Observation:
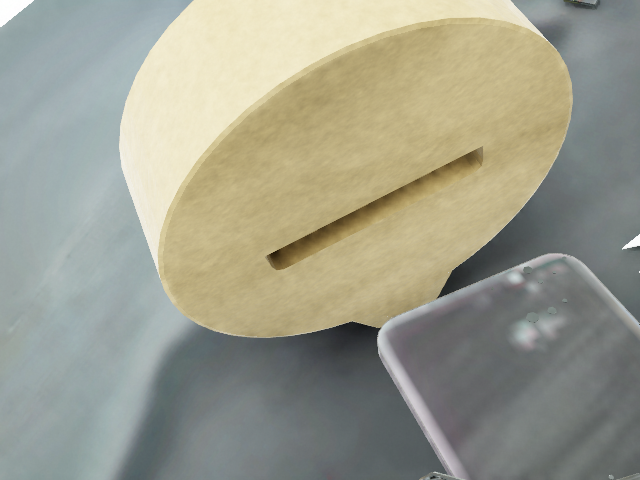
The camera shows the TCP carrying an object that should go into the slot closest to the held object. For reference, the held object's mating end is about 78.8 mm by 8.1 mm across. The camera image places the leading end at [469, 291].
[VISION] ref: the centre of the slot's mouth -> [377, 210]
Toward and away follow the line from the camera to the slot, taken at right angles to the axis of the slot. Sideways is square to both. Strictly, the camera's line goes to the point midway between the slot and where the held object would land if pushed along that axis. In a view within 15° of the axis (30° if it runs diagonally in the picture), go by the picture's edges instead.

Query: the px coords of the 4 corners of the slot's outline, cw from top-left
[264, 256], [482, 145], [483, 167], [275, 273]
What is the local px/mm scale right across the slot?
2.9
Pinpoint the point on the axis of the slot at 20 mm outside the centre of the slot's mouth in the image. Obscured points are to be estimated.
[403, 254]
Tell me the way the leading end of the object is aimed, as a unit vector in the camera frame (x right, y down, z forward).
[-0.39, -0.66, 0.64]
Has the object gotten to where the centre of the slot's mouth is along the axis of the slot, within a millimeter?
no
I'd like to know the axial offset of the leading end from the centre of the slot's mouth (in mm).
35.2 mm
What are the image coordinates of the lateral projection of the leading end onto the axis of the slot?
[424, 290]
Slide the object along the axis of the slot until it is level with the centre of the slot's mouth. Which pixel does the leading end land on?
[421, 216]
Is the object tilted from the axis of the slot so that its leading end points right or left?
left
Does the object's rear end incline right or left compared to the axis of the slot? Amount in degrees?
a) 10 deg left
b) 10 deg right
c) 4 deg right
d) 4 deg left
c
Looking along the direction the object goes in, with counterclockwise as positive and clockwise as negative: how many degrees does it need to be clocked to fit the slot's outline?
12°
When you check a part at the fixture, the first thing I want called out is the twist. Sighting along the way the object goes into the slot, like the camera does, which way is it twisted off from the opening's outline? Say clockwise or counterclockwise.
clockwise
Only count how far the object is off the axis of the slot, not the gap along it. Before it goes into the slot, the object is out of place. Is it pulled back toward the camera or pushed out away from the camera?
Pushed out
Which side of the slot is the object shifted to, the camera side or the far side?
The far side, 20.1 mm.
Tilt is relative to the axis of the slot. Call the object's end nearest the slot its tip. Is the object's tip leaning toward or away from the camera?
It's leaning away from the camera.
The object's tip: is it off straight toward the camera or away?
Away, by 7°.
